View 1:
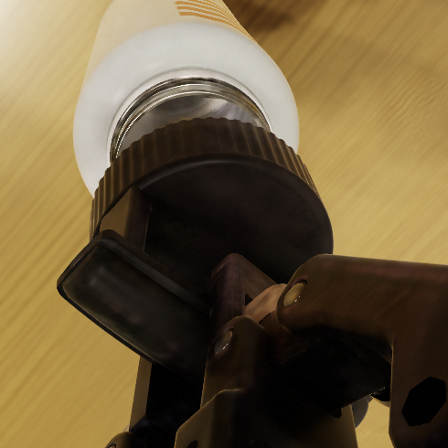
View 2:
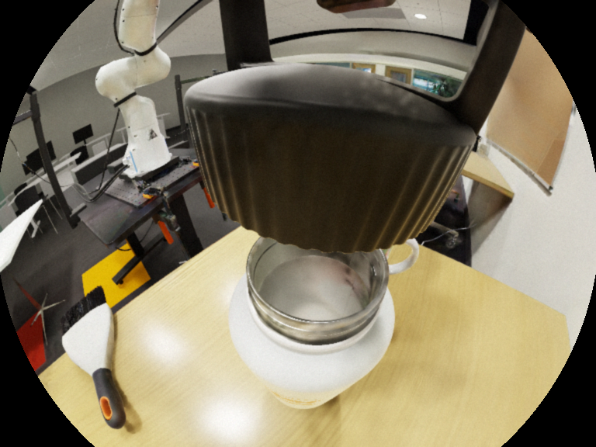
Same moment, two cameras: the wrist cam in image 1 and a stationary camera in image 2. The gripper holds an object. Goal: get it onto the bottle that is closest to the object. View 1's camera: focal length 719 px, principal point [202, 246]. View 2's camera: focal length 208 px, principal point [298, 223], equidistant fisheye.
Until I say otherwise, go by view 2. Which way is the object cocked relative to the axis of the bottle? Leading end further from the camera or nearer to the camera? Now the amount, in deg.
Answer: further, 10 degrees

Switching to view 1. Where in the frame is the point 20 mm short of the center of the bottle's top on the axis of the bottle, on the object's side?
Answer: [199, 193]

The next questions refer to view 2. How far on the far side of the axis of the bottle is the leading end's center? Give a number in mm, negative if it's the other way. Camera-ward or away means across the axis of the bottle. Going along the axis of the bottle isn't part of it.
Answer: 0.0

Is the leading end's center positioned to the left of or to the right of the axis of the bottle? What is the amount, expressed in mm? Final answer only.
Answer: left, 0.3 mm

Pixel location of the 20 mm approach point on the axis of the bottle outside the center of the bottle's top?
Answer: [322, 216]

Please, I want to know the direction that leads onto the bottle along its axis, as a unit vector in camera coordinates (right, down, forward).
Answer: [0.00, 0.80, 0.60]

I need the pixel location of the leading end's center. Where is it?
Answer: [325, 156]

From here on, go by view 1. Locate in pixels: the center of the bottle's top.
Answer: [195, 172]

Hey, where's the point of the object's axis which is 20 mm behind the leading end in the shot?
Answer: [212, 258]

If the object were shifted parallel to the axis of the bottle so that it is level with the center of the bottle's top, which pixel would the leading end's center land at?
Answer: [194, 172]

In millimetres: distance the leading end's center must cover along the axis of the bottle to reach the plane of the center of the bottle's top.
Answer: 41.0 mm

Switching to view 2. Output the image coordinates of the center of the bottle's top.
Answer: [318, 258]

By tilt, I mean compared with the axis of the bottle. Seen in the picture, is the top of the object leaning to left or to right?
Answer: right

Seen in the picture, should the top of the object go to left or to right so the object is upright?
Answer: left

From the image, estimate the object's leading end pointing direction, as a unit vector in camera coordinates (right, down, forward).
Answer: [-0.04, 0.68, 0.73]

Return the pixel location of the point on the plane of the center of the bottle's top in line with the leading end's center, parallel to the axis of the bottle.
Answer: [318, 258]

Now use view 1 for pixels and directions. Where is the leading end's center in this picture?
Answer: [204, 218]

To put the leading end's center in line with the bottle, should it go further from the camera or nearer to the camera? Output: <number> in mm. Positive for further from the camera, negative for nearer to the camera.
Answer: 0.1
